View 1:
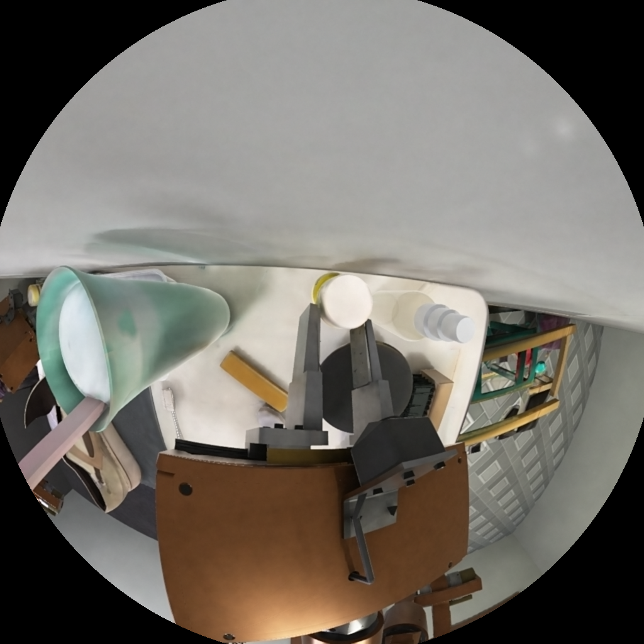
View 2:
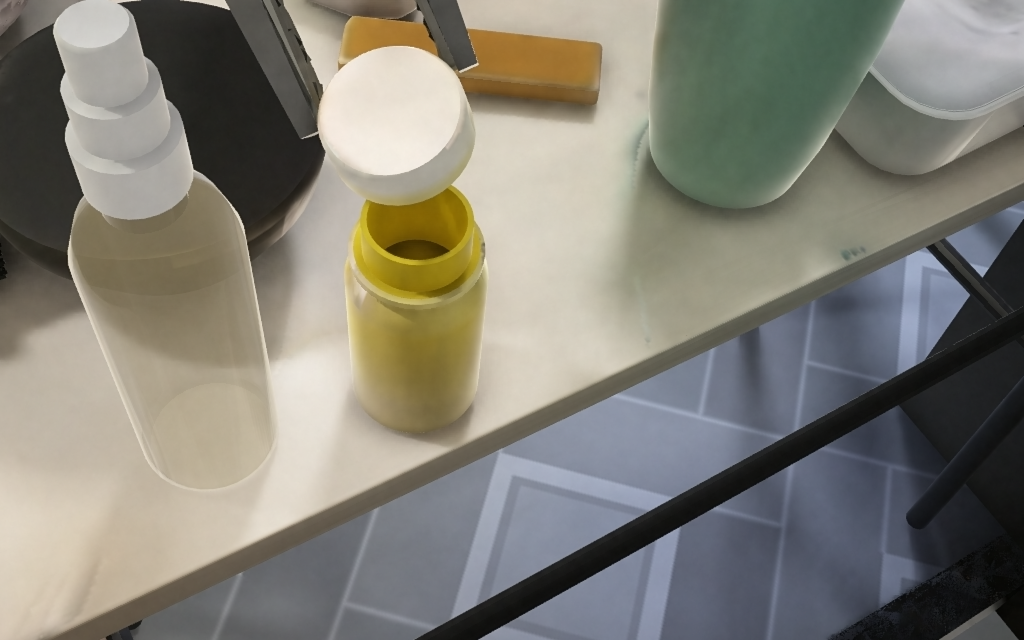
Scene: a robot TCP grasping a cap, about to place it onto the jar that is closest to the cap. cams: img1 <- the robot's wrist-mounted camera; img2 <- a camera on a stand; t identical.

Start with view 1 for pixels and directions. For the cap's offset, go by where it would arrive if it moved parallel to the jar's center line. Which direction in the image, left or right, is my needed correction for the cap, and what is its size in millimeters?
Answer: Left, 0.7 mm
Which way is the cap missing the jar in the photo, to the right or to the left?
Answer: It's missing it to the right.
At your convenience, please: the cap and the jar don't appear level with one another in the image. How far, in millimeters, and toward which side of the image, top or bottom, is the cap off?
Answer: Toward the bottom, 4.9 mm
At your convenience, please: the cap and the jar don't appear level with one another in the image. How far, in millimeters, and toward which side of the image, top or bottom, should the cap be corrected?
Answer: Toward the top, 4.9 mm
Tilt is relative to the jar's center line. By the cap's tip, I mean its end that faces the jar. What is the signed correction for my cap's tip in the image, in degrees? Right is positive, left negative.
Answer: 18°
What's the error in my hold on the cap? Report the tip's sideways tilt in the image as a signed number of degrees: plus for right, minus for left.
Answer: -18°
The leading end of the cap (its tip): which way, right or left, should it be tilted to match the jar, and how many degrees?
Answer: Right, 18°
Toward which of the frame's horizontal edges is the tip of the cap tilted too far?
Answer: Toward the bottom edge
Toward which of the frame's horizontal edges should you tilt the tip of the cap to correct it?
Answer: Toward the top edge
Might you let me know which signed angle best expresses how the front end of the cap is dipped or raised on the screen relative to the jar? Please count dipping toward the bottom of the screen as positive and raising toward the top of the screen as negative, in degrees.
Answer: +7°
